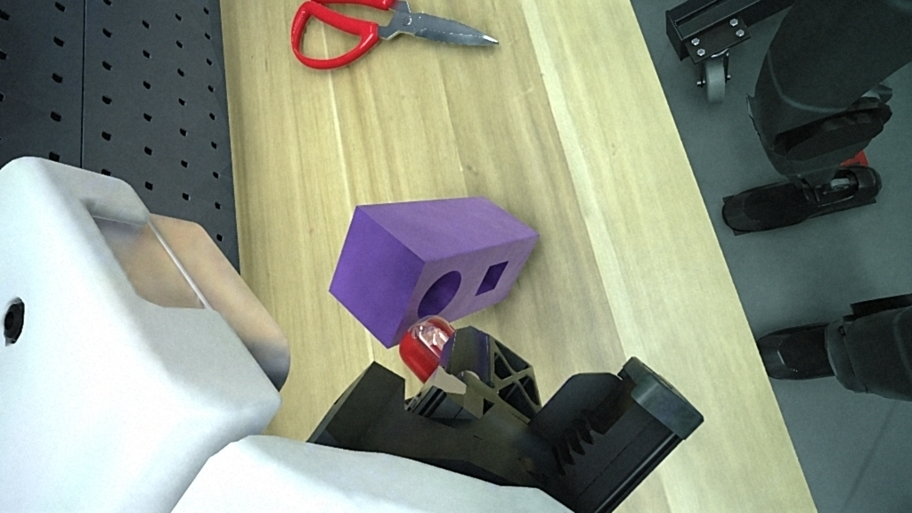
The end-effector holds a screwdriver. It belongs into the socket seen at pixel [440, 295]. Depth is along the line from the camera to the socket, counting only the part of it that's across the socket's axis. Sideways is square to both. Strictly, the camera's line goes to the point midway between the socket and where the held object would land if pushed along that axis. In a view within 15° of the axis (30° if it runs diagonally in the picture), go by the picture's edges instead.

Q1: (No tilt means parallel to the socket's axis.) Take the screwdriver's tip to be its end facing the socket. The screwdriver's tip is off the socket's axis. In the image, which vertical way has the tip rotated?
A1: Up
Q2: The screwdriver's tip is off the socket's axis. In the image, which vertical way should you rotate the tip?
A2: Down
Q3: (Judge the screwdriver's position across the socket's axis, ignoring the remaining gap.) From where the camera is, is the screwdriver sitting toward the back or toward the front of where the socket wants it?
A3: front
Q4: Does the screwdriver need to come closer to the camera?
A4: No.
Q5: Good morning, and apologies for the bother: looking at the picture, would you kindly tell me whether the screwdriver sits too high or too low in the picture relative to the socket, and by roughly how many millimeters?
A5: Too low, by 16.6 mm
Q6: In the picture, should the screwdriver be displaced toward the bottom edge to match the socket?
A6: No
